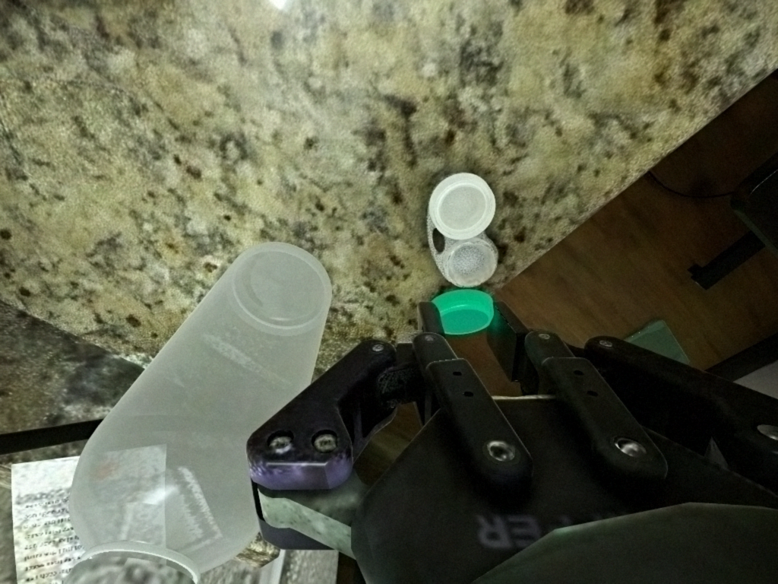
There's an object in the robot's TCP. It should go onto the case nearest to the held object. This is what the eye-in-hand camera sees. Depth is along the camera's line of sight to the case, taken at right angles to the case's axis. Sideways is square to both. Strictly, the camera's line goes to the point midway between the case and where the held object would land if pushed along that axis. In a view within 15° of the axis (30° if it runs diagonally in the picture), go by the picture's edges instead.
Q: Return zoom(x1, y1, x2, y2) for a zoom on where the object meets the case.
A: zoom(360, 180, 540, 360)
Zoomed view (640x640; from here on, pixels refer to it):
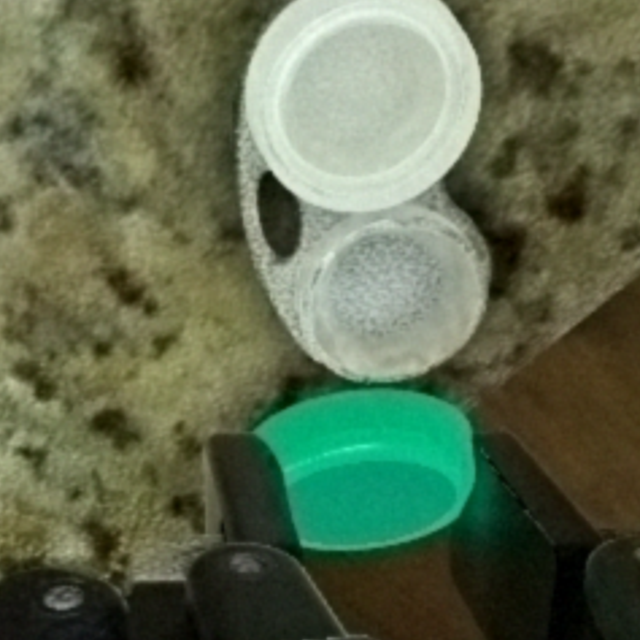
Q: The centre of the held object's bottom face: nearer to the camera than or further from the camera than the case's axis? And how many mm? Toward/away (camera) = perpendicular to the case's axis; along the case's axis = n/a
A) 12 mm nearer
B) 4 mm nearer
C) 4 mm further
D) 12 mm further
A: C
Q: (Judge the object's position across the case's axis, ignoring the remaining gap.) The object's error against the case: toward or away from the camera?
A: Away
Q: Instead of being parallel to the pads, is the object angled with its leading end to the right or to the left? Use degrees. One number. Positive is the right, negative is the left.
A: 0
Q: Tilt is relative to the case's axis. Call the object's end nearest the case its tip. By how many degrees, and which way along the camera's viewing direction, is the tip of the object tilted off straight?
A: 24° toward the camera
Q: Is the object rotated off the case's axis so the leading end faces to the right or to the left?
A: right
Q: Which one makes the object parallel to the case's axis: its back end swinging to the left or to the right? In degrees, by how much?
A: right, 11°
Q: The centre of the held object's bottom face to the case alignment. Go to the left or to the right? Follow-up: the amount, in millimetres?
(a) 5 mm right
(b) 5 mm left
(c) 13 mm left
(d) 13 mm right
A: d
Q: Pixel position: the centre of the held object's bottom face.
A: (354, 448)
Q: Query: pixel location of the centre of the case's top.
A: (393, 304)
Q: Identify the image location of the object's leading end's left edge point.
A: (245, 471)
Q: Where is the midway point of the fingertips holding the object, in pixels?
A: (354, 494)
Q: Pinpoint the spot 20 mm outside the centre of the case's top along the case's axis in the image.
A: (426, 374)
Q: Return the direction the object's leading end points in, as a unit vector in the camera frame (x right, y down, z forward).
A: [-0.02, -0.85, 0.53]
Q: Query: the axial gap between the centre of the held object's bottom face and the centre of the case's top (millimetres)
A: 24 mm
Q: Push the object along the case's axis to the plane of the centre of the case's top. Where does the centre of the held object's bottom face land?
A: (323, 358)
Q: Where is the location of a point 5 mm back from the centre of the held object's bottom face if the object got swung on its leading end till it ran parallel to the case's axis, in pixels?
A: (361, 470)
